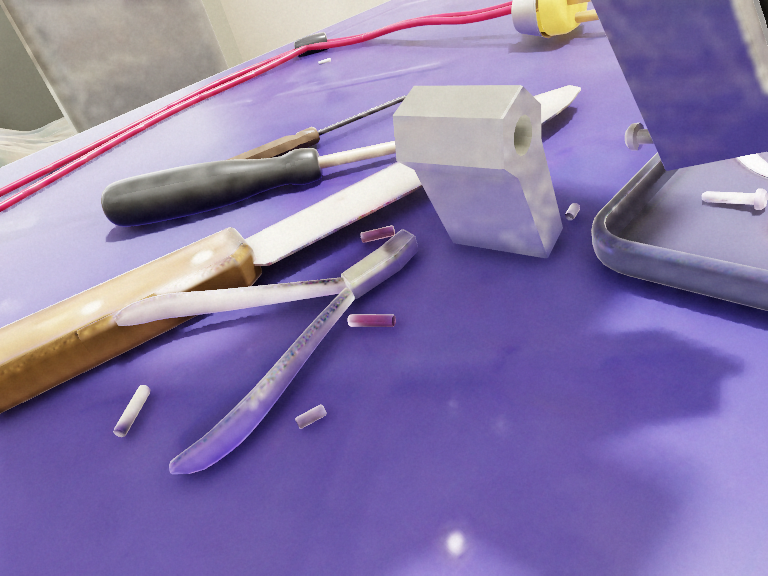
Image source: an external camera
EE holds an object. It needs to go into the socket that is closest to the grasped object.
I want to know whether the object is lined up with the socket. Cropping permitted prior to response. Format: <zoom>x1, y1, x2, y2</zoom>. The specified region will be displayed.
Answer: <zoom>380, 10, 680, 310</zoom>
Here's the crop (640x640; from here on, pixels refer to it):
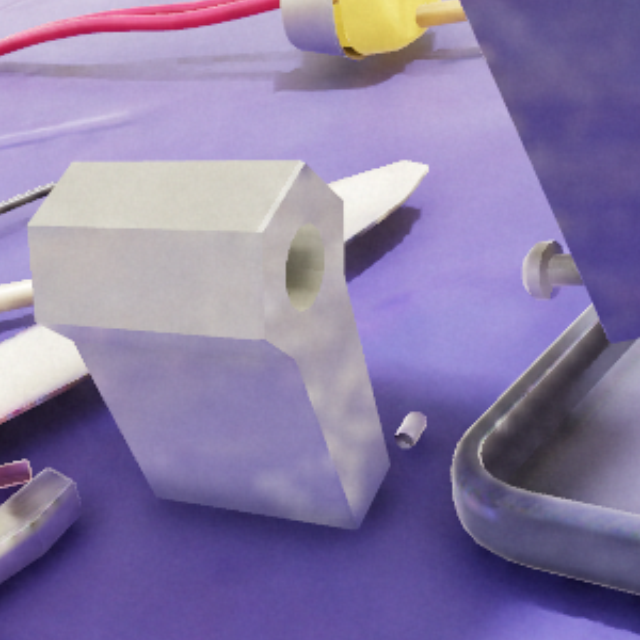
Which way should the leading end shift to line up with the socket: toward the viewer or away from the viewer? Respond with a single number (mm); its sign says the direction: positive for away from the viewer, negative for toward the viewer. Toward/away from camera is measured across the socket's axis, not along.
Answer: 7.2
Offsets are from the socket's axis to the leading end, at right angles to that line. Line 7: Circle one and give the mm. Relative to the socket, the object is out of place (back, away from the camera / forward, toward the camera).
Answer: Forward, toward the camera, 7.2 mm
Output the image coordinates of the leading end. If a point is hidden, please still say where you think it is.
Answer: (531, 270)
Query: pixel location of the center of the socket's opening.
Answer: (305, 267)
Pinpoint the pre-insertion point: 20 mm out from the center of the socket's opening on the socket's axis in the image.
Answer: (493, 276)
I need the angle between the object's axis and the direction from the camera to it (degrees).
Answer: 63°
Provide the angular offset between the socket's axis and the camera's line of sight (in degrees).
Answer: 64°
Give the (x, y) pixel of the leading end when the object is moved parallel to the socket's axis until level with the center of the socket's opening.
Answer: (274, 260)
